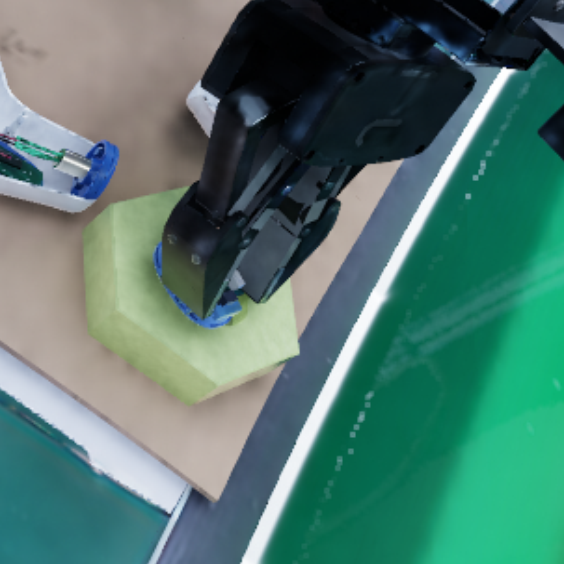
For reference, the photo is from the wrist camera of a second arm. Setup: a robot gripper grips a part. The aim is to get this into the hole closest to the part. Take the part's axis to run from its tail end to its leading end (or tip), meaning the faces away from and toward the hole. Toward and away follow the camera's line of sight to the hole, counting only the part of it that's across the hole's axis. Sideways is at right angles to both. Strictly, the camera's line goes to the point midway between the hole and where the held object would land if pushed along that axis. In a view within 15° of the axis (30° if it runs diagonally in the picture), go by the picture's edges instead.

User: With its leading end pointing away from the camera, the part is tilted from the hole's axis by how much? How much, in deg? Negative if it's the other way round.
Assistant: 0
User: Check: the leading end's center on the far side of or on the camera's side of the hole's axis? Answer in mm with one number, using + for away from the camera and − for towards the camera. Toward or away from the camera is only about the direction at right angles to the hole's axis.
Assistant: -18.1
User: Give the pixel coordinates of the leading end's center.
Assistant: [190, 286]
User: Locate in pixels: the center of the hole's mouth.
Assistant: [209, 278]
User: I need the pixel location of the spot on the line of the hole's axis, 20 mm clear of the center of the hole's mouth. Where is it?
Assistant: [238, 256]
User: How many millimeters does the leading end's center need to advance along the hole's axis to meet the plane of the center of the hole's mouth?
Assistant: 4.8 mm
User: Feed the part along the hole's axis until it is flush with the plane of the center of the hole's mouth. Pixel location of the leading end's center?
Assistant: [183, 291]
